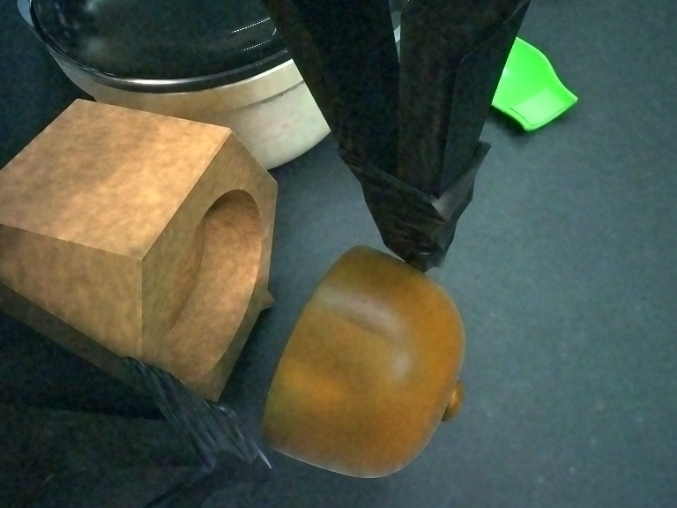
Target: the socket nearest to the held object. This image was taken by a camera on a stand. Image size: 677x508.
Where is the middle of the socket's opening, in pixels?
(221, 285)

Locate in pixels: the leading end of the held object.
(319, 342)

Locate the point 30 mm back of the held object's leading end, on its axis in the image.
(453, 407)

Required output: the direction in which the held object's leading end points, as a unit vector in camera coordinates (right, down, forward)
[-0.88, -0.37, 0.31]

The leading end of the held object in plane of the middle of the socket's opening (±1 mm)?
No

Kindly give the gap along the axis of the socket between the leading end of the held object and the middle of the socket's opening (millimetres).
32 mm

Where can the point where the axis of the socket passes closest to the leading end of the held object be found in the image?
(340, 316)

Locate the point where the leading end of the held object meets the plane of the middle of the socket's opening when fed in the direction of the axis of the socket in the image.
(183, 304)

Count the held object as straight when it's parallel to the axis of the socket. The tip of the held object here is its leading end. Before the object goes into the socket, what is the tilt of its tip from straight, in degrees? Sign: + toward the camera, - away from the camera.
-6°

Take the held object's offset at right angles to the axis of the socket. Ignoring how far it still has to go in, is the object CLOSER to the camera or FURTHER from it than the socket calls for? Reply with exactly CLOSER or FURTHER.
CLOSER

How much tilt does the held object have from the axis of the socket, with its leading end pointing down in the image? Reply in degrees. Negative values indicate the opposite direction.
-10

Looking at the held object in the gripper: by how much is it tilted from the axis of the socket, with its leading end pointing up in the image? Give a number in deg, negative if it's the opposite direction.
10
